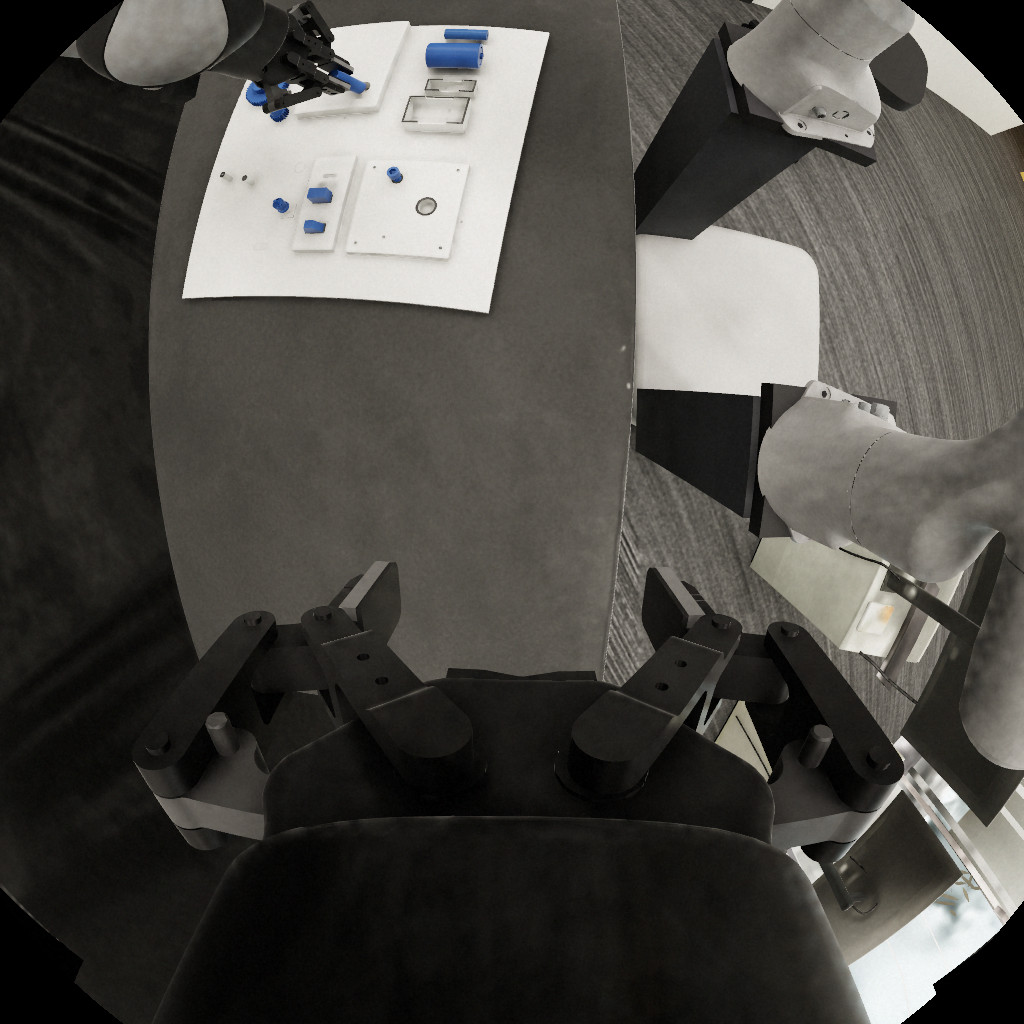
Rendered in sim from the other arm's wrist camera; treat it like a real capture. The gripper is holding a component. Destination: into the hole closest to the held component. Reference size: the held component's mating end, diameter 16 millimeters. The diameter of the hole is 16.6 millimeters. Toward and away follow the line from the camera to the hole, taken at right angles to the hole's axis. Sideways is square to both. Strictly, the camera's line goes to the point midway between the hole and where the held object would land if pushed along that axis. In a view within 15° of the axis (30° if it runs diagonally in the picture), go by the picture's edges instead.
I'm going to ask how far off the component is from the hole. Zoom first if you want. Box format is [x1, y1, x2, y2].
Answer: [310, 30, 410, 130]
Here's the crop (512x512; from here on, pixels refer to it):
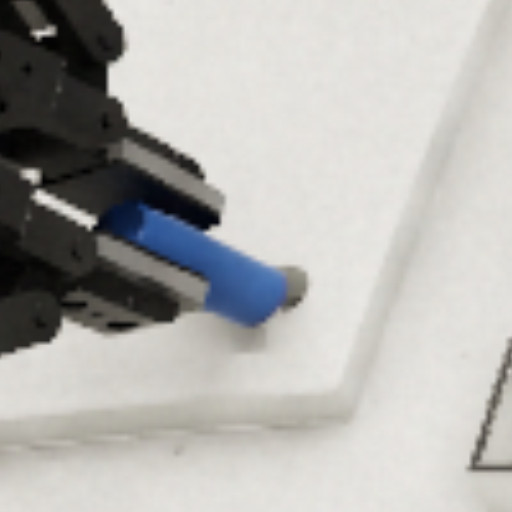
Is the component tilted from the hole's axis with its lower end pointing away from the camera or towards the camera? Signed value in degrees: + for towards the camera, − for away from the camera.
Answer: -3.1
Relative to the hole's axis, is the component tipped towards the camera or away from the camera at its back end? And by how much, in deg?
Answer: Towards, 3.1°
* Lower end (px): [259, 298]
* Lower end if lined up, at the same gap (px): [264, 278]
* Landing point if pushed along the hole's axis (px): [267, 311]
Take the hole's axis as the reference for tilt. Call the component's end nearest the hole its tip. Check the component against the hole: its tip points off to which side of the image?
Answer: Right
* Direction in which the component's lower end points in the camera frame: [0.32, -0.45, 0.84]
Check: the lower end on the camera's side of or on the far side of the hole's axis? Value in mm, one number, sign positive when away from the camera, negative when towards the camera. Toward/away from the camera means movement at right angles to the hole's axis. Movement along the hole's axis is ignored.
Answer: -5.4
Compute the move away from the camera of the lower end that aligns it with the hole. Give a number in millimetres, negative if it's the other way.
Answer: 5.4
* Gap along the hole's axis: 5.9 mm
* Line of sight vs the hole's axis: 43.7°
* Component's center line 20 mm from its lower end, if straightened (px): [231, 250]
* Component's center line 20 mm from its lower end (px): [204, 271]
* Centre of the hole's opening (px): [272, 292]
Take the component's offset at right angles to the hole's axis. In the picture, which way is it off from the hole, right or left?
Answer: left
